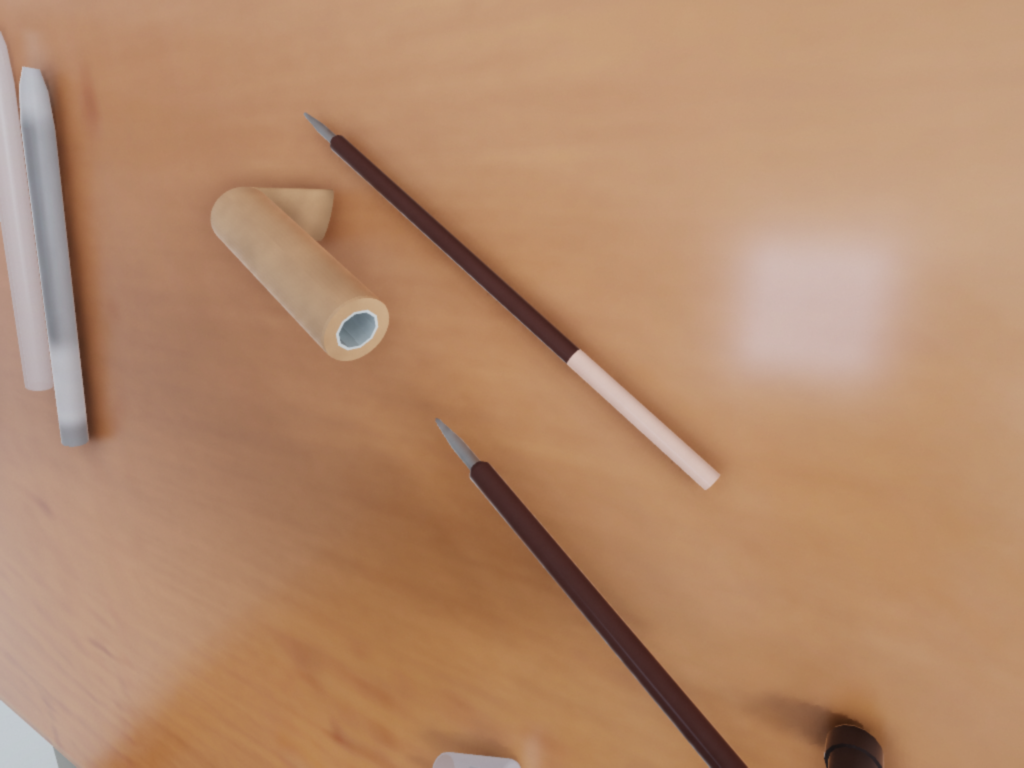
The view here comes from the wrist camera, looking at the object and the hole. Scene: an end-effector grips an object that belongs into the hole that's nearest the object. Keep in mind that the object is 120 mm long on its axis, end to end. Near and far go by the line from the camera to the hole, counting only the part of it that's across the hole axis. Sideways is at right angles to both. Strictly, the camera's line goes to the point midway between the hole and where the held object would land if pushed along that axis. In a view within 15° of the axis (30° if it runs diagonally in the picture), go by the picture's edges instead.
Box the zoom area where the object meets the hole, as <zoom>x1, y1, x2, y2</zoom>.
<zoom>330, 270, 610, 550</zoom>
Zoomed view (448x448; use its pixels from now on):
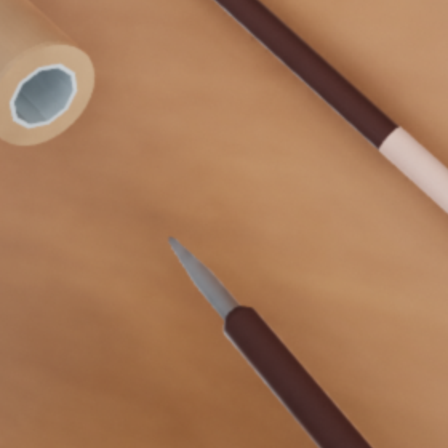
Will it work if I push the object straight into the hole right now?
No. Tilt the object's back end 4° up in the image and 9° toward the camera, pivoting on its leading end. Move the object 1.2 mm up in the image and 7.4 mm toward the camera. Then push it straight in.
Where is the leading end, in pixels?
(168, 236)
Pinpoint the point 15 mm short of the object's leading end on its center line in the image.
(257, 342)
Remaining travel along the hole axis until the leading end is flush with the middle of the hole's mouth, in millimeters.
19.3 mm
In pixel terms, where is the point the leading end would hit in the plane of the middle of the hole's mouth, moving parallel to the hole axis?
(67, 135)
